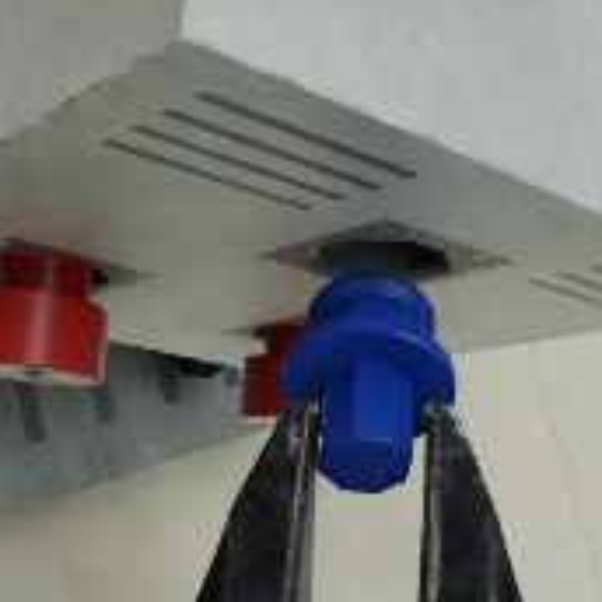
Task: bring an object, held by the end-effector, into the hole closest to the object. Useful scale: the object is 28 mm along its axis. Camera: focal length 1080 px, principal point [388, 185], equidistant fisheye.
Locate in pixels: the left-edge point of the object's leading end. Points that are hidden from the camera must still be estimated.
[310, 309]
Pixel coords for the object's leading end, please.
[371, 311]
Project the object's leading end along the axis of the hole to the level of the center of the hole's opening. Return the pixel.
[373, 254]
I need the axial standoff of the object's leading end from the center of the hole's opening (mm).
8.3 mm
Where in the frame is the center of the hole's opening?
[380, 259]
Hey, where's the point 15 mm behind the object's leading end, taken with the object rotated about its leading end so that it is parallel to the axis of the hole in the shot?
[367, 417]
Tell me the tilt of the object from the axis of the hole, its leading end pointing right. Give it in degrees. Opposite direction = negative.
0.0
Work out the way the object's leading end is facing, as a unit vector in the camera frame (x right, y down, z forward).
[0.02, -0.59, 0.81]
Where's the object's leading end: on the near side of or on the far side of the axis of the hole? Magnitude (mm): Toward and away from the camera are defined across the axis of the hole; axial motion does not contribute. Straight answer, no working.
Near side, 2.0 mm
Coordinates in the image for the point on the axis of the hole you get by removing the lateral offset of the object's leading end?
[378, 315]
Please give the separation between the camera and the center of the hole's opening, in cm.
15.6 cm
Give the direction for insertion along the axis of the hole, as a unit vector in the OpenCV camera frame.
[0.03, -0.94, 0.34]
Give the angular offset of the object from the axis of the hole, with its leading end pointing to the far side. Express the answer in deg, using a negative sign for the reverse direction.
+34.0
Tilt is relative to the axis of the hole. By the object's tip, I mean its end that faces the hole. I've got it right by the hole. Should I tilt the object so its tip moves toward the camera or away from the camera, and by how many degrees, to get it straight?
Tip toward the camera, 34.0°
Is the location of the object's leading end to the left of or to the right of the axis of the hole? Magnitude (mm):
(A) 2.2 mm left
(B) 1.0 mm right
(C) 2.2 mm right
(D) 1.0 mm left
D
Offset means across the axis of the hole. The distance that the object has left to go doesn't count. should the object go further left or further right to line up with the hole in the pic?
further right
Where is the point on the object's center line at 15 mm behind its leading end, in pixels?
[368, 389]
